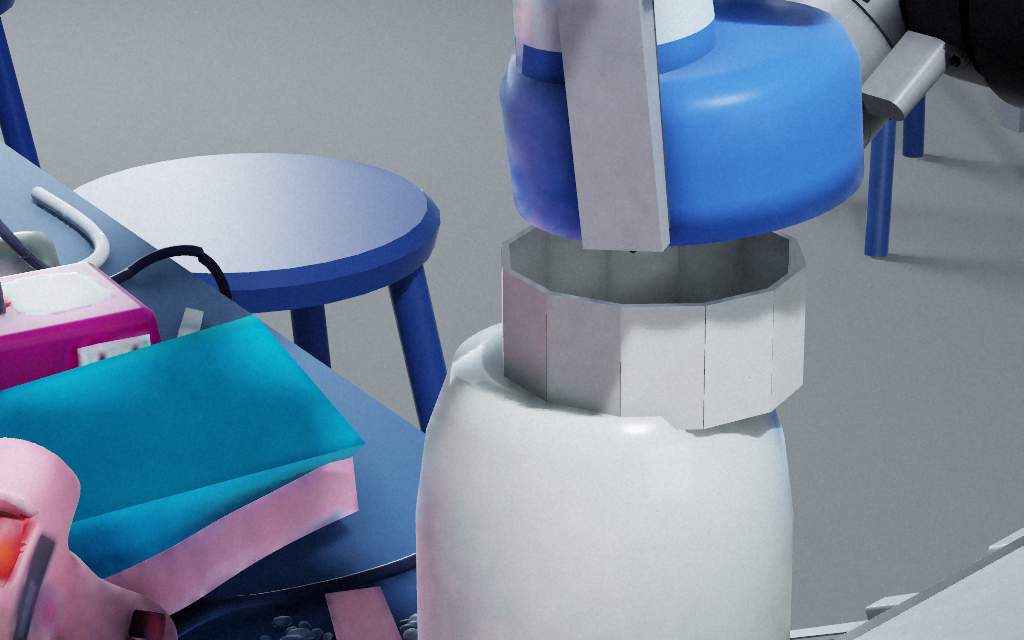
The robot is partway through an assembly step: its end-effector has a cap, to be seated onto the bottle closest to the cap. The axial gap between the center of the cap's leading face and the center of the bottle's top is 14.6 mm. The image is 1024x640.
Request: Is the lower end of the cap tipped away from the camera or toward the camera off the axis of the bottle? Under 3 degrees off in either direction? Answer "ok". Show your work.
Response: If it were straight, the cap would be seen about 72° from end-on
It's seen about 71° from end-on
Its top leans 72 - 71 = 1° toward the camera, so its lower end points away from the camera
Answer: ok
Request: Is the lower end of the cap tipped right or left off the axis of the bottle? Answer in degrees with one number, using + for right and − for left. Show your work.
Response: Lower end at (688, 183)
30 mm back along its center line: (673, 14)
If it were straight, that would be at (690, 12)
The difference has a component of 16.8 px left
At about 5.99 px/mm, that's 16.8 / 5.99 = 2.8 mm
Its top leans asin(2.8 / 30) = 5° that way, so its lower end points right
Answer: 5
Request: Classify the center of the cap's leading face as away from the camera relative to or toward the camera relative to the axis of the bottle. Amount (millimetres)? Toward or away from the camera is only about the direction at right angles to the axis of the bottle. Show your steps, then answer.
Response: Lower end at (688, 183), bottle at (651, 253)
Gap along the axis ≈ 14.6 mm
Pushed straight on, it lands at (687, 263)
Its miss has a component of 9.3 px toward the camera
Scale that way ≈ 1.92 px/mm
Offset = 9.3 / 1.92 = 4.8 mm
Answer: Toward, 4.8 mm
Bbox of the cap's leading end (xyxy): [514, 126, 864, 246]
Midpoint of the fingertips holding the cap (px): (688, 171)
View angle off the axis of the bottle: 71 degrees
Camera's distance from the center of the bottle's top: 46.5 cm
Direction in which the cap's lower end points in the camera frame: [0.11, 0.92, 0.37]
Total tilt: 6 degrees
